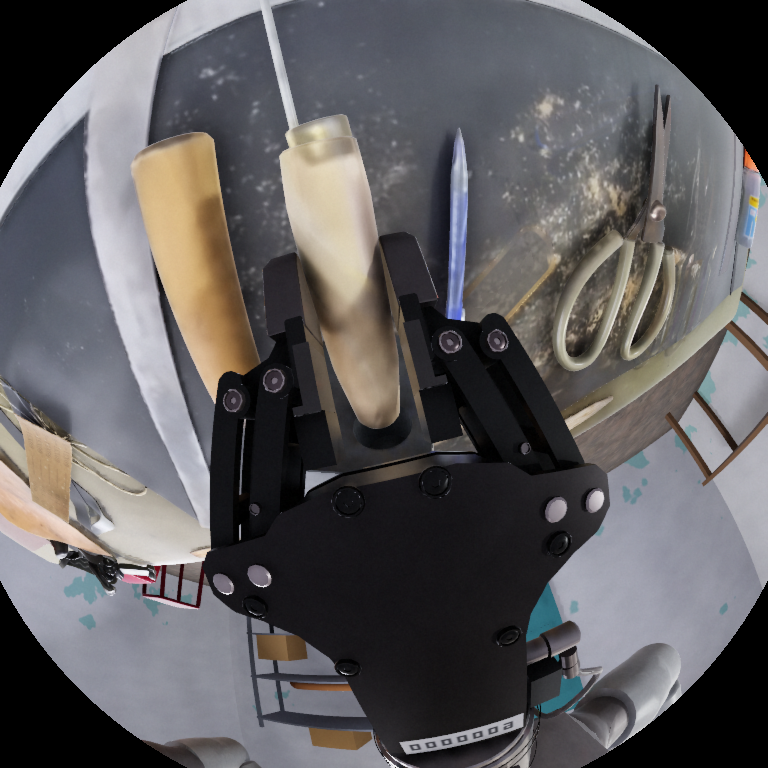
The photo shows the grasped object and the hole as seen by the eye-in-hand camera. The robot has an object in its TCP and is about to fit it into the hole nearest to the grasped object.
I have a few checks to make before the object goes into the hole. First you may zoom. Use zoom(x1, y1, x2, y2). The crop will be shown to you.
zoom(260, 200, 580, 520)
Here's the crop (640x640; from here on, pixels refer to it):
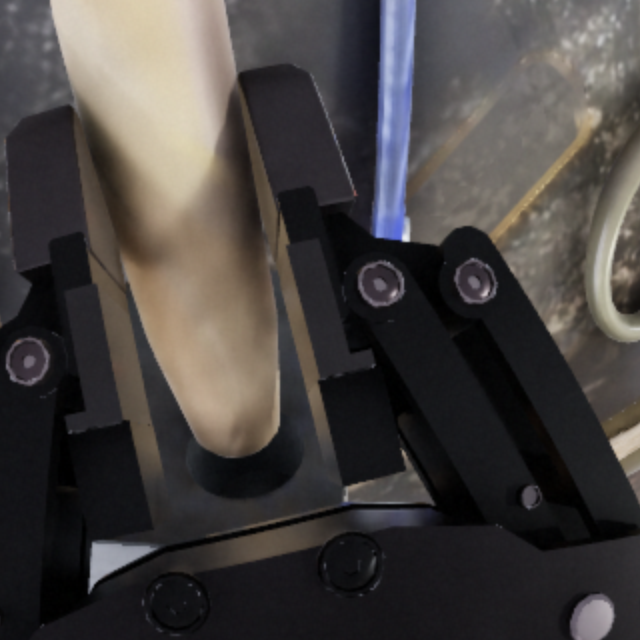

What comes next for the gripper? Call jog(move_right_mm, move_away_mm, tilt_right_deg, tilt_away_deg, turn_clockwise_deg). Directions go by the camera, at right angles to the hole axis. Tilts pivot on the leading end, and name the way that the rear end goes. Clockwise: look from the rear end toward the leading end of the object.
jog(0.2, -2.2, 0, -1, 0)

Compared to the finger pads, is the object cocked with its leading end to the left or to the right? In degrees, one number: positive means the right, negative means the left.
1
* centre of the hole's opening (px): (244, 449)
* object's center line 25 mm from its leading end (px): (212, 329)
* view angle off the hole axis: 38°
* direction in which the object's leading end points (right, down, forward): [0.16, 0.71, 0.69]
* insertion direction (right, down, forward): [0.15, 0.70, 0.70]
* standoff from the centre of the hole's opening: 3 mm
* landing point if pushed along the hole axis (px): (241, 441)
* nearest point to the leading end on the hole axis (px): (242, 440)
